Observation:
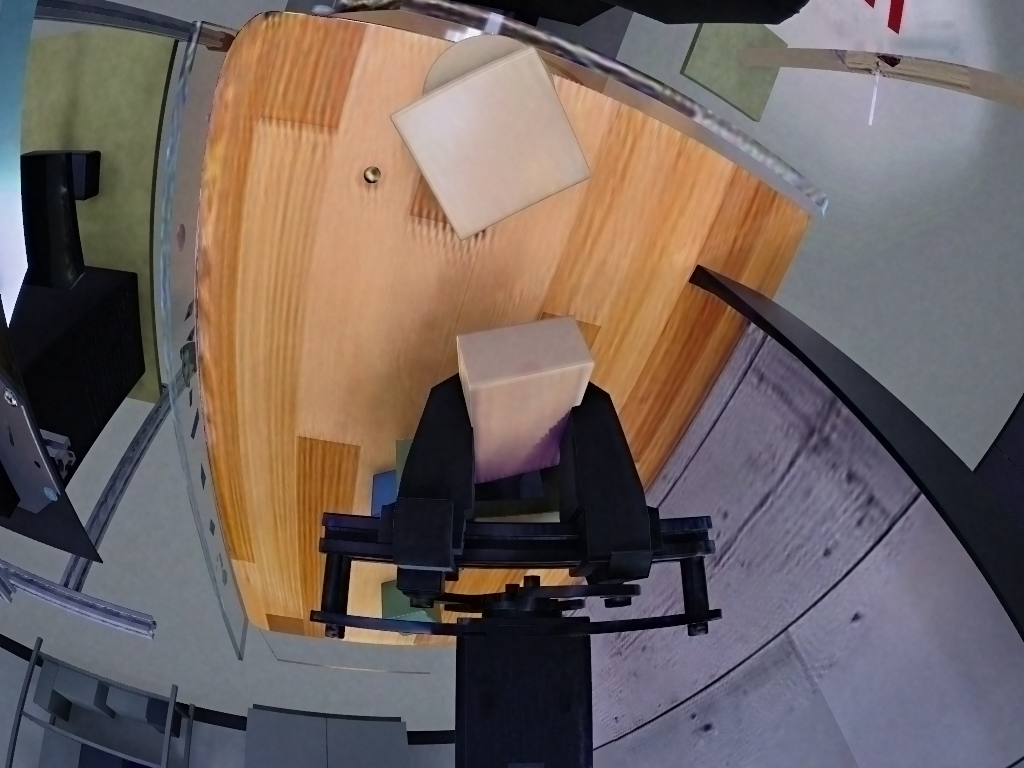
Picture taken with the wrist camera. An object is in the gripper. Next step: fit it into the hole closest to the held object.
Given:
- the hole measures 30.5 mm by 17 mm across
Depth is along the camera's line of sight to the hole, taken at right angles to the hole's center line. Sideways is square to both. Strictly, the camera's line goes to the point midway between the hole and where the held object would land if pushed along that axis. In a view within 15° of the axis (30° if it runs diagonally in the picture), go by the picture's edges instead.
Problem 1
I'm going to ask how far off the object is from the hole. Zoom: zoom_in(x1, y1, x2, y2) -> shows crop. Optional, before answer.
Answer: zoom_in(370, 280, 630, 540)
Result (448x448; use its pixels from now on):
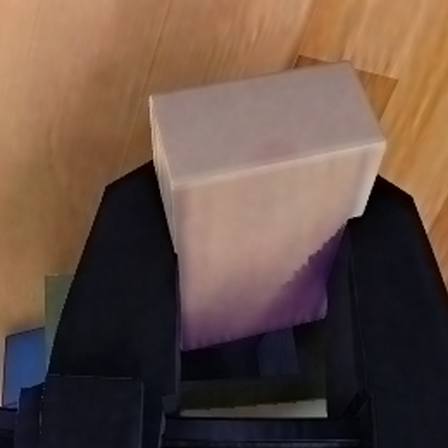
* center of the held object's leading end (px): (244, 301)
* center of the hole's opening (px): (220, 338)
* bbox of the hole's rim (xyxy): [142, 295, 299, 383]
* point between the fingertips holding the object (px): (258, 201)
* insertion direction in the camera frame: [-0.18, 0.50, 0.85]
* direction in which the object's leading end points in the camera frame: [-0.05, 0.54, 0.84]
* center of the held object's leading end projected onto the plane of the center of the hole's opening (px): (238, 314)
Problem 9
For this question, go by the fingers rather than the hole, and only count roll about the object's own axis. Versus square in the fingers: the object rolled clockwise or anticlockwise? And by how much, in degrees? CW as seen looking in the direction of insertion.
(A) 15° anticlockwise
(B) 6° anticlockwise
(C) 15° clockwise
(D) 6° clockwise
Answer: A
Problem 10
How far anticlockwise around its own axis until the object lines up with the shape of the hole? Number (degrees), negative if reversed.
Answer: -8
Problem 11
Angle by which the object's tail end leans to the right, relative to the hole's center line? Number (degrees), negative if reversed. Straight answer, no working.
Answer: -8
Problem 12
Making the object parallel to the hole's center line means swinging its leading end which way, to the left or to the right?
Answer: left
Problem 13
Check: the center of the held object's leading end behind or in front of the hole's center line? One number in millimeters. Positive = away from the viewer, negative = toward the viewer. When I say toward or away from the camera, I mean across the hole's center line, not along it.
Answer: 7
